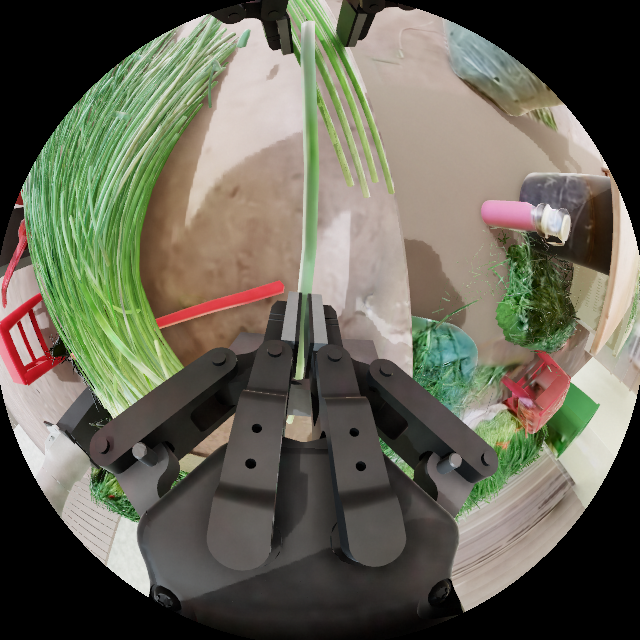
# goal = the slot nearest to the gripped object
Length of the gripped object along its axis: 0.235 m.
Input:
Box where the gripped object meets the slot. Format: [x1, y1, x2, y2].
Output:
[270, 310, 370, 410]
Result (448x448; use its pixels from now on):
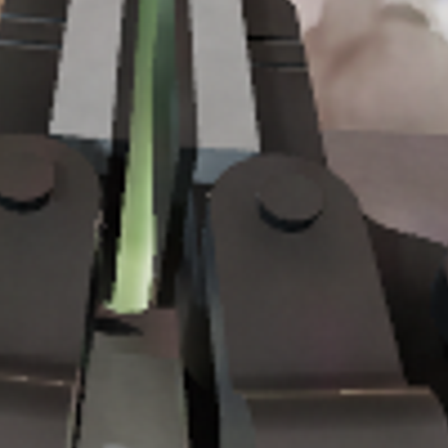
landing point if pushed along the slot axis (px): (122, 323)

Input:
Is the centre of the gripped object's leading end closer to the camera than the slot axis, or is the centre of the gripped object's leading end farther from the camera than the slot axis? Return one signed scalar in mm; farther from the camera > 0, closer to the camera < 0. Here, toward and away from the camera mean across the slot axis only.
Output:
0

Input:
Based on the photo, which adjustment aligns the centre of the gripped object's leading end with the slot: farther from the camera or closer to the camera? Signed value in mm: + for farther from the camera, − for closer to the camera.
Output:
0
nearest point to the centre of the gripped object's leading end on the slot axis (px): (106, 315)
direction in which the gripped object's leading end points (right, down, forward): [-0.02, 0.92, 0.40]
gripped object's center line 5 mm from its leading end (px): (121, 285)
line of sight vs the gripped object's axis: 51°
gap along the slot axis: 2 mm
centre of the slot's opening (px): (106, 324)
